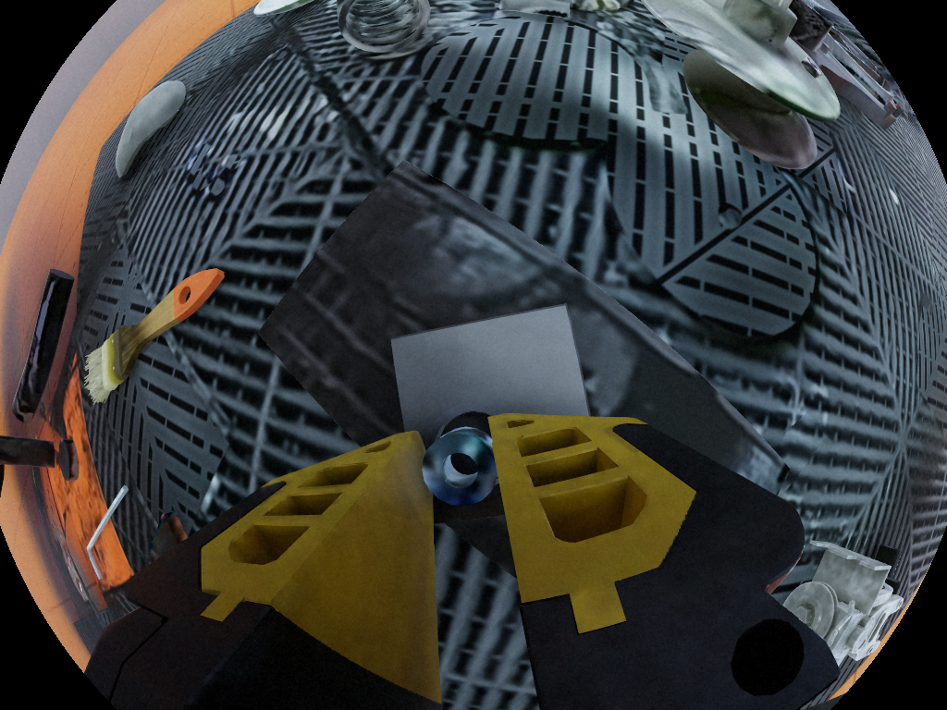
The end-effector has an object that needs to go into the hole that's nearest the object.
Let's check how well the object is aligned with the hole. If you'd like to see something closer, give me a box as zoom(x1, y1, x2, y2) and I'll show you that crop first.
zoom(360, 380, 520, 540)
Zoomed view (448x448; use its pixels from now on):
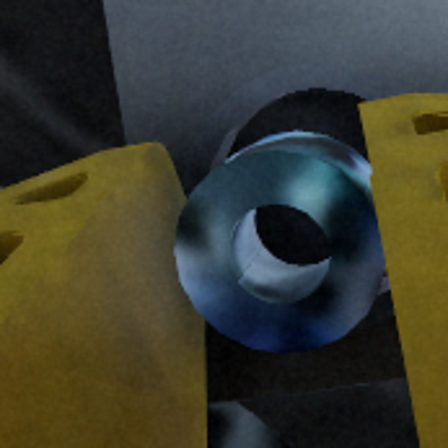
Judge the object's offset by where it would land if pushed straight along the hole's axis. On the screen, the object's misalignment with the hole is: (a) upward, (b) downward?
(b) downward
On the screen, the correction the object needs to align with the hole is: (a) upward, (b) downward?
(a) upward
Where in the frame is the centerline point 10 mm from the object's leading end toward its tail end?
(284, 245)
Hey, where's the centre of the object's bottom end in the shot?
(301, 220)
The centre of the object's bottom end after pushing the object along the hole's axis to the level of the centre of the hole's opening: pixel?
(306, 213)
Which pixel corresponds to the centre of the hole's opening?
(318, 201)
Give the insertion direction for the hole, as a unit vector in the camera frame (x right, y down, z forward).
[0.10, 0.13, 0.99]
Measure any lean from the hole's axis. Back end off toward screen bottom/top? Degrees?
Toward screen bottom, 3.5°
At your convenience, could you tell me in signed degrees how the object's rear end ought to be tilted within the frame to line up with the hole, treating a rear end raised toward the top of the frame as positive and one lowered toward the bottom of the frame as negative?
+3.5°
